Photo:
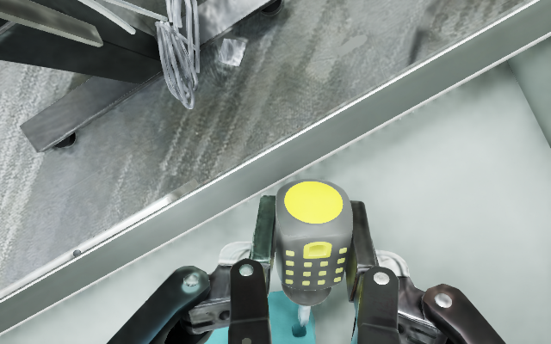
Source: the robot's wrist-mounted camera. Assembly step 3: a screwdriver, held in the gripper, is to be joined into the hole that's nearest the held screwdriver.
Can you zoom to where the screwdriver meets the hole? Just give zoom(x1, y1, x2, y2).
zoom(260, 244, 360, 344)
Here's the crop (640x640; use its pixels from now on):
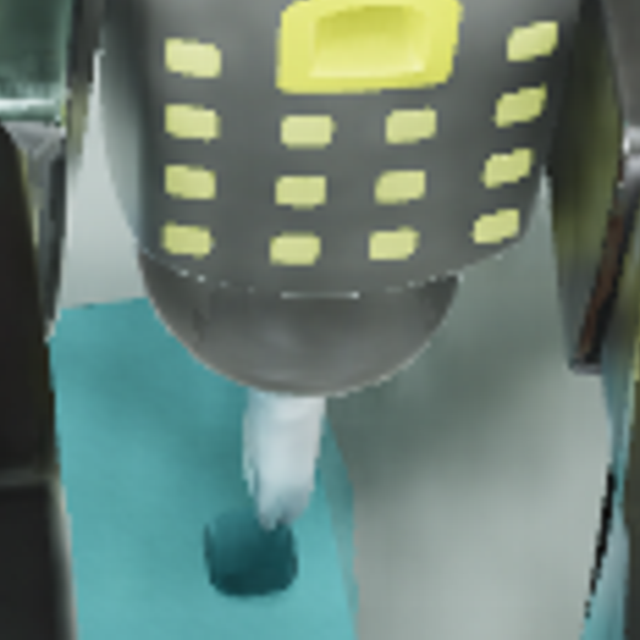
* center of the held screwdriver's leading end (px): (274, 516)
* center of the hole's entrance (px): (250, 552)
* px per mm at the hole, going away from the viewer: 11.4
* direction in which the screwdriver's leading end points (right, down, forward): [0.00, 0.73, 0.68]
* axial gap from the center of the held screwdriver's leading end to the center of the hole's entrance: 1.9 mm
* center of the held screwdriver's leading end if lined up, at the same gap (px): (249, 541)
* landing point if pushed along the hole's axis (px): (274, 527)
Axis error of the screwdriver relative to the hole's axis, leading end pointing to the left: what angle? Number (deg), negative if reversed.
+3
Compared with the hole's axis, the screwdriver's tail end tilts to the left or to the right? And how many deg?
right, 3 degrees
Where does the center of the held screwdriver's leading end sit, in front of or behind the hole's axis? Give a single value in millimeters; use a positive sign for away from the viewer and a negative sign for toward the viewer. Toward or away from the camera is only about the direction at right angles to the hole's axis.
+2.1
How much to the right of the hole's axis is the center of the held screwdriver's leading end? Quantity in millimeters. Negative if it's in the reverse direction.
+2.1
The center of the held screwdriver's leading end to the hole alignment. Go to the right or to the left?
left
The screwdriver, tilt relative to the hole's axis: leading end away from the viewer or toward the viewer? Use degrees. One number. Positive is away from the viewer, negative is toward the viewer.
+1
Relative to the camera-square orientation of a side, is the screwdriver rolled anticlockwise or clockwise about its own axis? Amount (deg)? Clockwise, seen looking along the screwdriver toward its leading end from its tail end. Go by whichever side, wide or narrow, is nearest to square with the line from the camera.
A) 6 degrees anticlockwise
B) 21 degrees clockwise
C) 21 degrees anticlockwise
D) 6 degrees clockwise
C
